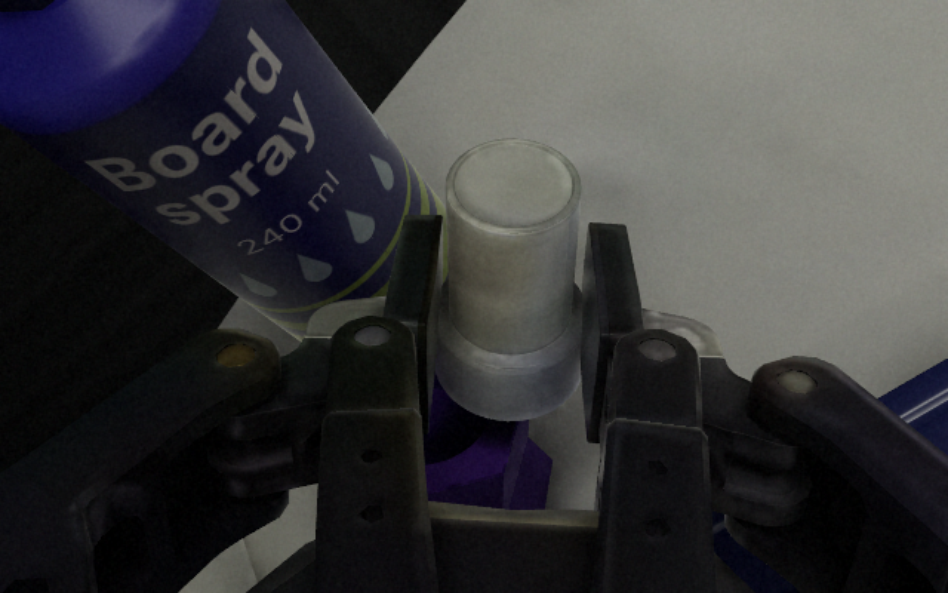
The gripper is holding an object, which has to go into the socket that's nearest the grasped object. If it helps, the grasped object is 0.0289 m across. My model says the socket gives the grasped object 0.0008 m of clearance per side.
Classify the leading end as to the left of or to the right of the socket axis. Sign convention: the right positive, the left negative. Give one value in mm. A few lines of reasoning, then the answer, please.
Leading end at (508, 358), socket at (418, 397)
Gap along the axis ≈ 12.9 mm
Pushed straight in, it lands at (508, 392)
Its miss has a component of 89.2 px to the right
Scale that way ≈ 4.95 px/mm
Offset = 89.2 / 4.95 = 18.0 mm
=> 18.0
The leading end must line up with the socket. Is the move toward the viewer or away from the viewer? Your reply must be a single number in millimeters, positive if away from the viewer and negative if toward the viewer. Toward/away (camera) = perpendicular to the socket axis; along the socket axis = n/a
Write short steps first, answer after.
Leading end at (508, 358), socket at (418, 397)
Gap along the axis ≈ 12.9 mm
Pushed straight in, it lands at (508, 392)
Its miss has a component of 1.0 px away from the viewer
Scale that way ≈ 4.33 px/mm
Offset = 1.0 / 4.33 = 0.2 mm
=> -0.2
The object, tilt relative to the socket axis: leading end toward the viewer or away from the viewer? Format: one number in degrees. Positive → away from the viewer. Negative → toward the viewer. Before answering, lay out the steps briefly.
Leading end at (508, 358)
30 mm back along its center line: (512, 254)
If it were straight, that would be at (511, 265)
The difference has a component of 10.9 px away from the viewer
At about 4.77 px/mm, that's 10.9 / 4.77 = 2.3 mm
Its rear end leans asin(2.3 / 30) = 4° that way, so its leading end points toward the viewer
=> -4
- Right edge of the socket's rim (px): (494, 393)
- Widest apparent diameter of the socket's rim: 151 px
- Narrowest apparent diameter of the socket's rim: 130 px
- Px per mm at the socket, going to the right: 5.0
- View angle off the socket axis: 29 deg
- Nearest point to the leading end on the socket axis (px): (415, 363)
